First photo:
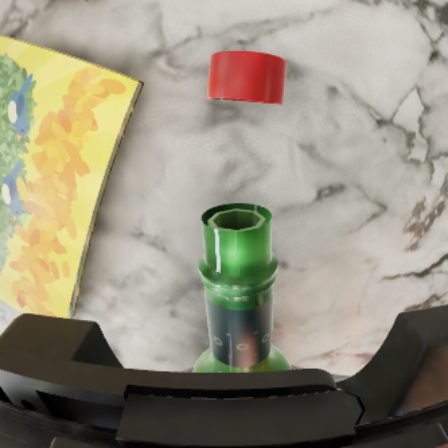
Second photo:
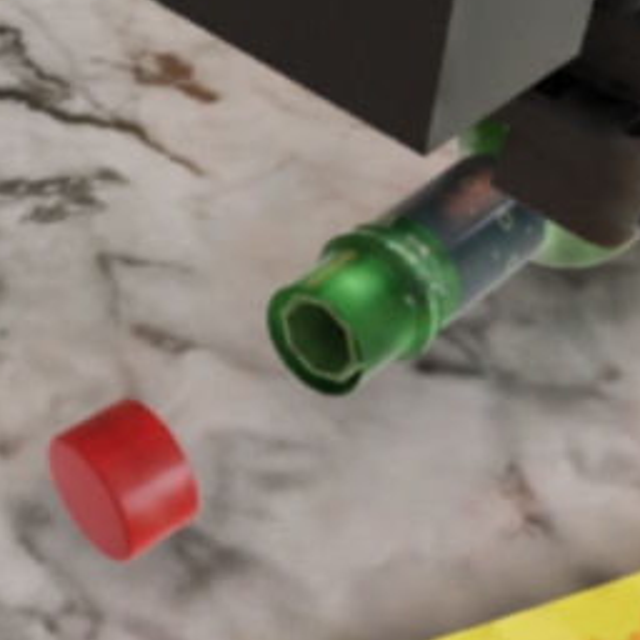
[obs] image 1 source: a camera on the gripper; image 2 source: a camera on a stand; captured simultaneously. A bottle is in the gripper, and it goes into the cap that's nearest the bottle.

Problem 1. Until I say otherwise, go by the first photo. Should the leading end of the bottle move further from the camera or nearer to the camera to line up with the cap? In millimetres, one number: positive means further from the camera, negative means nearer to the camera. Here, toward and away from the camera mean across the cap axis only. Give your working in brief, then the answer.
The first photo: leading end at x=236, y=215, cap at x=245, y=100
The second photo: leading end at x=313, y=341, cap at x=154, y=459
Let g be the gap along the axis, d the offset away from the first photo's camera, and s the offset to the right in the first photo
s ≈ 0.3 mm
In the first photo it looks 35.4 mm out along the axis: 1.0 g + 0.02 d = 35.4
In the second photo it looks -3.2 mm across the axis (down is positive): 0.5 d - 0.87 s = -3.2
Solving: g = 35.5 mm, d = -5.9 mm
=> 5.9
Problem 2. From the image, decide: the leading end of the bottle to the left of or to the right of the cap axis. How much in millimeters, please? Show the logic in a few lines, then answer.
Leading end at x=236, y=215, cap at x=245, y=100
Gap along the axis ≈ 35.6 mm
Pushed straight in, it lands at x=246, y=100
Its miss has a component of 0.9 px to the right
Scale that way ≈ 3.37 px/mm
Offset = 0.9 / 3.37 = 0.3 mm
=> 0.3 mm right
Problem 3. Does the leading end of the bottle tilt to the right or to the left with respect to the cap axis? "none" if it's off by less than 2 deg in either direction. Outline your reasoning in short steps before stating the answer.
Leading end at x=236, y=215
50 mm back along its center line: x=240, y=330
If it were straight, that would be at x=226, y=333
The difference has a component of 14.0 px to the right
At about 2.52 px/mm, that's 14.0 / 2.52 = 5.6 mm
Its back end leans asin(5.6 / 50) = 6° that way, so its leading end points to the left
=> left
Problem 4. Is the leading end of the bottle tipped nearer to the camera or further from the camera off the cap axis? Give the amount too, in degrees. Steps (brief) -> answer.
Leading end at x=236, y=215
50 mm back along its center line: x=240, y=330
If it were straight, that would be at x=226, y=333
The difference has a component of 3.4 px further from the camera
At about 1.67 px/mm, that's 3.4 / 1.67 = 2.0 mm
Its back end leans asin(2.0 / 50) = 2° that way, so its leading end points nearer to the camera
=> 2 deg nearer
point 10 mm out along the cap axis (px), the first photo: x=242, y=132
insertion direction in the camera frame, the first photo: [0.08, -0.93, -0.36]
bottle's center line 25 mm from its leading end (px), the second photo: x=397, y=280
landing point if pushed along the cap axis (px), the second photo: x=154, y=436
